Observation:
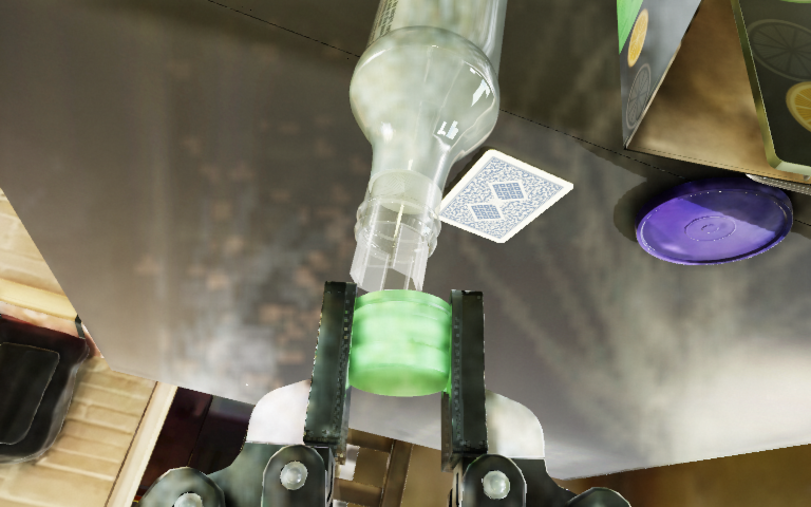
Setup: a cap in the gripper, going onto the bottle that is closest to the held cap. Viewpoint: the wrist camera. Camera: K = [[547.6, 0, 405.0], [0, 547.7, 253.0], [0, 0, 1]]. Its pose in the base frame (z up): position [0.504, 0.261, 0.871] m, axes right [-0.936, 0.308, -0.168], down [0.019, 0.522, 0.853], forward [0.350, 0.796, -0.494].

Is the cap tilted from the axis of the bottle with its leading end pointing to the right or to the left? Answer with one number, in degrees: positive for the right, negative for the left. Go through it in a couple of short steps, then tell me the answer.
Leading end at x=401, y=311
10 mm back along its center line: x=399, y=350
If it were straight, that would be at x=393, y=350
The difference has a component of 5.6 px to the right
At about 4.28 px/mm, that's 5.6 / 4.28 = 1.3 mm
Its tail end leans asin(1.3 / 10) = 7° that way, so its leading end points to the left
Answer: -7
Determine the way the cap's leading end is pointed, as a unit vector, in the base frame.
[0.12, -0.04, -0.99]
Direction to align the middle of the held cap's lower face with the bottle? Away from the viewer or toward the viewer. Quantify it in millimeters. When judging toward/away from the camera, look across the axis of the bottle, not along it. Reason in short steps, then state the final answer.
Leading end at x=401, y=311, bottle at x=386, y=282
Gap along the axis ≈ 13.3 mm
Pushed straight on, it lands at x=410, y=264
Its miss has a component of 22.6 px toward the viewer
Scale that way ≈ 1.74 px/mm
Offset = 22.6 / 1.74 = 13.0 mm
Answer: away, 13.0 mm
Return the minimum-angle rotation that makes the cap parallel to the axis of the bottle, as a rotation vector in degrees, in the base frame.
[3, 7, 0]
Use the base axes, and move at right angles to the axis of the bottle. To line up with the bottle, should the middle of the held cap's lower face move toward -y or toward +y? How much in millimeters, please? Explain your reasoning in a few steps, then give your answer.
Move to the right ≈ -5.3 mm, along [-0.91, 0.41, 0.00]
Move away from the viewer ≈ 13.0 mm, along [0.41, 0.91, 0.00]
y: -5.3 × 0.41 + 13.0 × 0.91 = 9.7 mm
Answer: +y, 9.7 mm
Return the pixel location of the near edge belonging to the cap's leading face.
x=406, y=288
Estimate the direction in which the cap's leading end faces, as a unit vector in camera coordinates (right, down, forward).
[0.04, -0.87, 0.50]
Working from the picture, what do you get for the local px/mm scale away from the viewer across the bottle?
1.6
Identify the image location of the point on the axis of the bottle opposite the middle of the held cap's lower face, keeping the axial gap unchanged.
x=376, y=326
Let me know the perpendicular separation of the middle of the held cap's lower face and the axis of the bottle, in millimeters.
14.0 mm
